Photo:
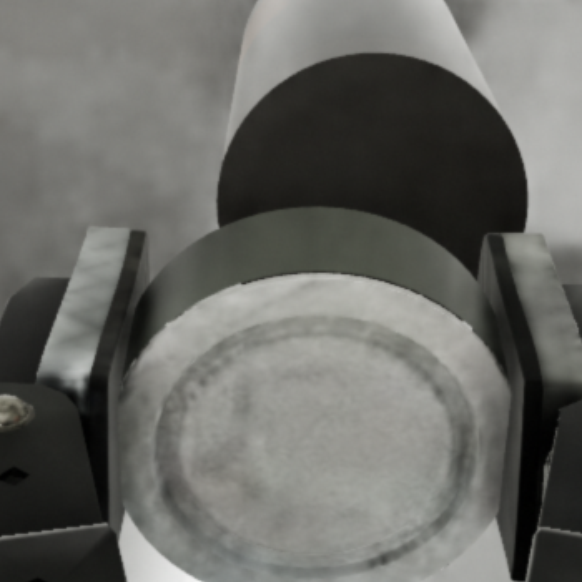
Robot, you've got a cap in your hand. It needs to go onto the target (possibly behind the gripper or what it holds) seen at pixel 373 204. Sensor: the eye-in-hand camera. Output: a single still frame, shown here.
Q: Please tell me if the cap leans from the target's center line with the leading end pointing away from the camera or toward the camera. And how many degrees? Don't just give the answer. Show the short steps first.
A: If it were straight, the cap would be seen about 24° from end-on
It's seen about 36° from end-on
Its rear end leans 36 - 24 = 12° away from the camera, so its leading end points toward the camera
Final answer: 12° toward

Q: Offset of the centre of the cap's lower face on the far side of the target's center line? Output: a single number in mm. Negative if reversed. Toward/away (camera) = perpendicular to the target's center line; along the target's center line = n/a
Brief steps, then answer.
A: Leading end at (313, 372), target at (373, 204)
Gap along the axis ≈ 37.6 mm
Pushed straight on, it lands at (310, 250)
Its miss has a component of 40.1 px away from the camera
Scale that way ≈ 7.38 px/mm
Offset = 40.1 / 7.38 = 5.4 mm
Final answer: 5.4

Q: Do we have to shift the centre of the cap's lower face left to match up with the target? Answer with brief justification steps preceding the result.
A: Leading end at (313, 372), target at (373, 204)
Gap along the axis ≈ 37.6 mm
Pushed straight on, it lands at (310, 250)
Its miss has a component of 66.9 px left
Scale that way ≈ 7.76 px/mm
Offset = 66.9 / 7.76 = 8.6 mm
Final answer: No

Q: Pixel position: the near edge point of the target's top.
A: (360, 51)

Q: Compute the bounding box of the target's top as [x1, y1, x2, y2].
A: [215, 52, 528, 350]

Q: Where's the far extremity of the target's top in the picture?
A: (385, 351)

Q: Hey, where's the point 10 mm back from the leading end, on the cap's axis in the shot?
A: (314, 433)

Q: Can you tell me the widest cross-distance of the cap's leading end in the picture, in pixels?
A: 382

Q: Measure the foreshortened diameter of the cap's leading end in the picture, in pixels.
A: 313

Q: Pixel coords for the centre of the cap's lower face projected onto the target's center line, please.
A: (390, 317)

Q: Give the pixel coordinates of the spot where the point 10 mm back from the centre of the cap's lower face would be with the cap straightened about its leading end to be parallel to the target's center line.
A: (314, 415)
